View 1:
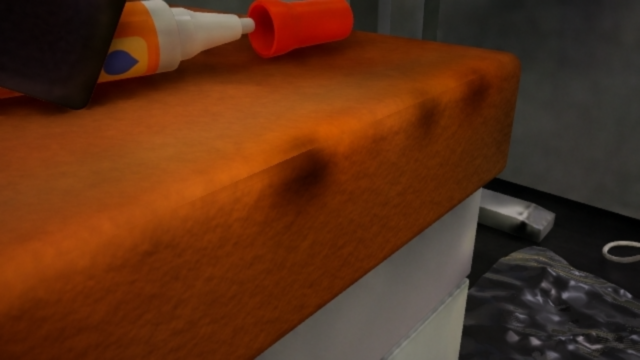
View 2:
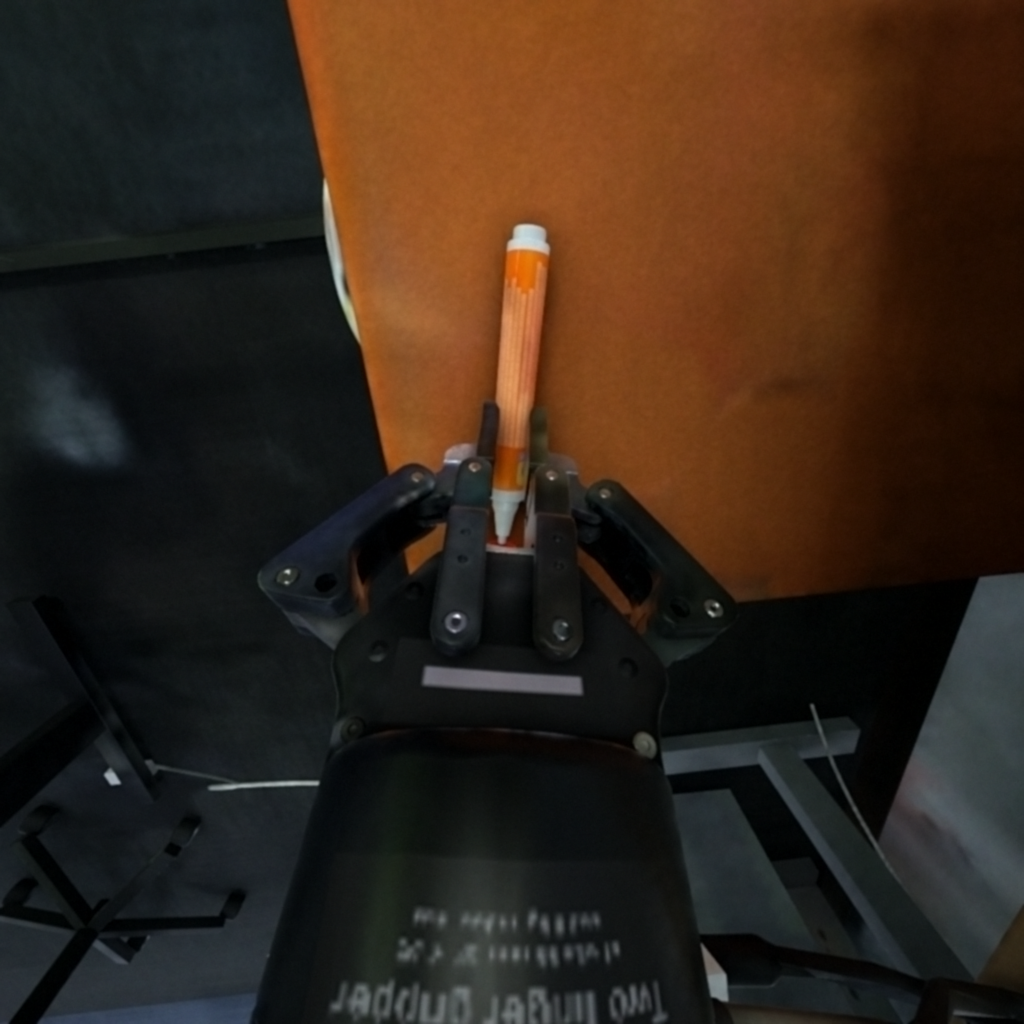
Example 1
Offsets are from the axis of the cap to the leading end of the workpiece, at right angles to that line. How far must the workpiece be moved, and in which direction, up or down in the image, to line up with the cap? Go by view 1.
1.5 mm down

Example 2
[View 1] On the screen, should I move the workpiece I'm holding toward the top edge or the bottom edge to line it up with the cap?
bottom

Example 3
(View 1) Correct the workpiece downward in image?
Yes
